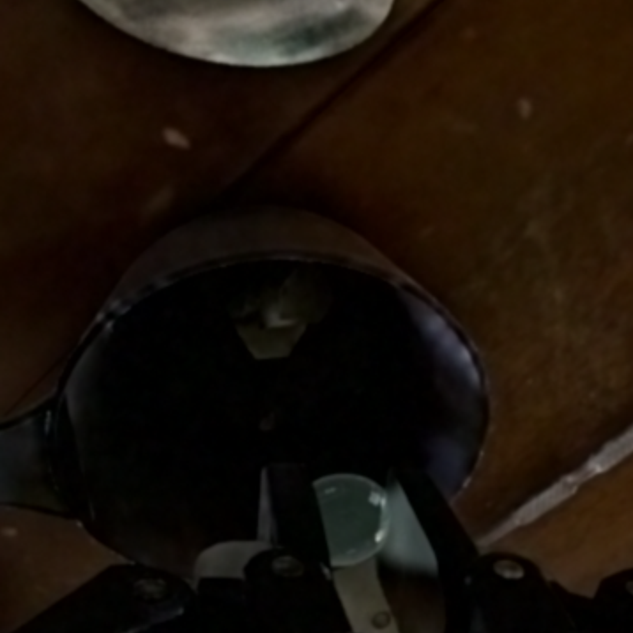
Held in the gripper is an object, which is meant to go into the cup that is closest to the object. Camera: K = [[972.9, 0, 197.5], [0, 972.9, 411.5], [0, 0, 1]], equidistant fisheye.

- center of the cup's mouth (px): (273, 446)
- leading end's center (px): (338, 508)
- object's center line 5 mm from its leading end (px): (341, 526)
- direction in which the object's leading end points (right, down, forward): [0.00, -0.56, 0.83]
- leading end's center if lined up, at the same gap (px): (281, 521)
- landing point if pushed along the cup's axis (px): (325, 433)
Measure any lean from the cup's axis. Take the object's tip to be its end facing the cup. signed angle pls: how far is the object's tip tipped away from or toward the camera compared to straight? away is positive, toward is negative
+3°
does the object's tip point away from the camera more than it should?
yes
